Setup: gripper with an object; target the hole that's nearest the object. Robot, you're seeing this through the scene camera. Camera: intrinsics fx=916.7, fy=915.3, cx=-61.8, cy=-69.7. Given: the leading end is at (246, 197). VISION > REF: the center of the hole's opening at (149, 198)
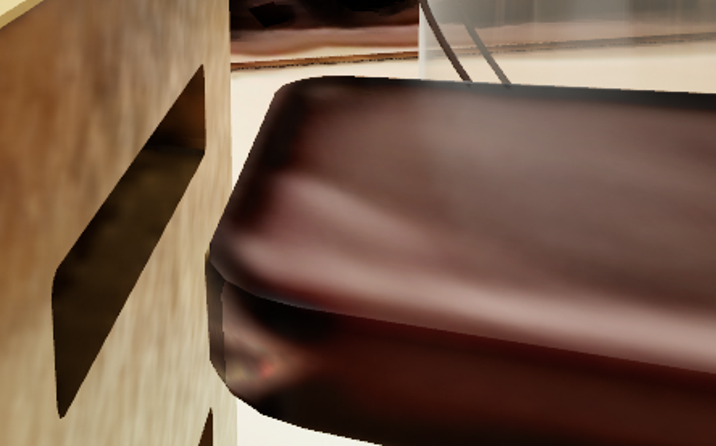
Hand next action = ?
Move the object 2 mm down in the image. Then guide it straight in.
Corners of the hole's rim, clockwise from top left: (204, 60), (206, 152), (58, 428), (50, 278)
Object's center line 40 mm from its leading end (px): (592, 235)
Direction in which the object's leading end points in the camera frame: [-0.89, 0.02, 0.46]
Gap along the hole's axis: 14 mm
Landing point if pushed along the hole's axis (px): (150, 183)
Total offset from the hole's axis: 2 mm
